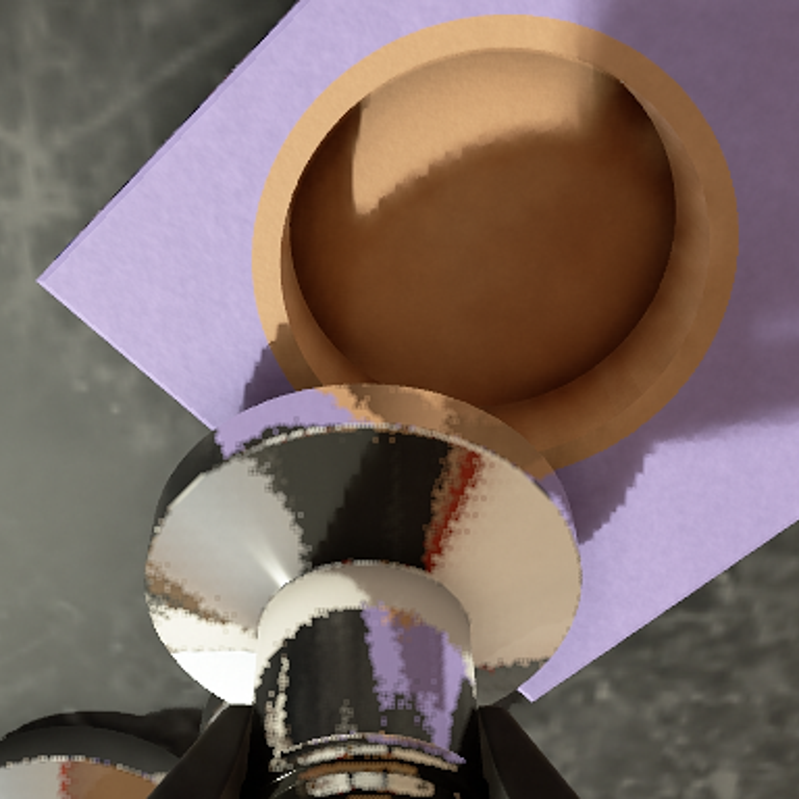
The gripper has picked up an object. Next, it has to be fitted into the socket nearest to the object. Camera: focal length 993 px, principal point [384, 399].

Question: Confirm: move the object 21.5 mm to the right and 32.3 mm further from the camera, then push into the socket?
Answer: Not yet. That move goes the wrong way. Swing the object's rear end 9 degrees nearer to the camera, pivoting on its leading end. Move the object 21.5 mm to the right and 32.3 mm nearer to the camera. Then push it straight in.
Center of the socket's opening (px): [494, 272]
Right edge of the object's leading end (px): [574, 535]
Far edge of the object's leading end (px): [387, 689]
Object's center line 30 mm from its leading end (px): [363, 747]
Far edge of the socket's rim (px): [507, 457]
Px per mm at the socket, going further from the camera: 7.1
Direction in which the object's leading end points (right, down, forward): [-0.02, -0.58, 0.82]
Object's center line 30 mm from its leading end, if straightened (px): [361, 719]
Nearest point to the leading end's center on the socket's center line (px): [508, 317]
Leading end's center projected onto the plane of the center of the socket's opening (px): [365, 493]
